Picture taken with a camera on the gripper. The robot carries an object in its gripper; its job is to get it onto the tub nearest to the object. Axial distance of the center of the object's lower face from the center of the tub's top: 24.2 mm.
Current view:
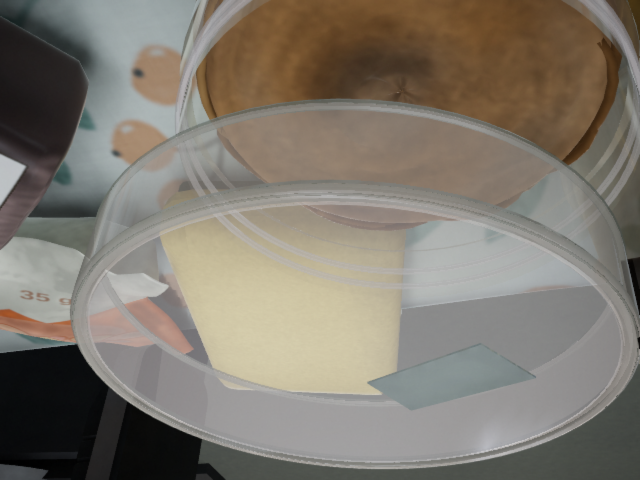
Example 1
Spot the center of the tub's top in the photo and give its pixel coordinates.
(402, 158)
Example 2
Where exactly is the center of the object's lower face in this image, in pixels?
(352, 291)
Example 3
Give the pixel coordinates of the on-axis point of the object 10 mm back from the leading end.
(349, 345)
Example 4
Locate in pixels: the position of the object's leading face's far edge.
(355, 401)
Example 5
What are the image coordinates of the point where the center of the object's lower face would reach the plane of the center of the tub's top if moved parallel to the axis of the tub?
(357, 183)
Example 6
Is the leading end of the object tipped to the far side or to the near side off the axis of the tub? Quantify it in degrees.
near side, 2 degrees
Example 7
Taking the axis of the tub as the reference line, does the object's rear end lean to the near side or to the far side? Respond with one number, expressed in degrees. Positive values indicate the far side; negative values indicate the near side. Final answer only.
2
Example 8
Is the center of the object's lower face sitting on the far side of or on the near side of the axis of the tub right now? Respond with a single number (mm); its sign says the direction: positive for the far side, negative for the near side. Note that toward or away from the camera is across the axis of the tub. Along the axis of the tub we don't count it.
6.5
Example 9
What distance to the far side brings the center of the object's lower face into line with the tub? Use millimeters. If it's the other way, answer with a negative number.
-6.5
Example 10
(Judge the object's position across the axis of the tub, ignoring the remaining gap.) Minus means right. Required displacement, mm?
-8.0 mm
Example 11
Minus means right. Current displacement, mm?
8.0 mm
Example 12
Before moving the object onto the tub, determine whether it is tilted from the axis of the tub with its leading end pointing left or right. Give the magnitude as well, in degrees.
0 degrees
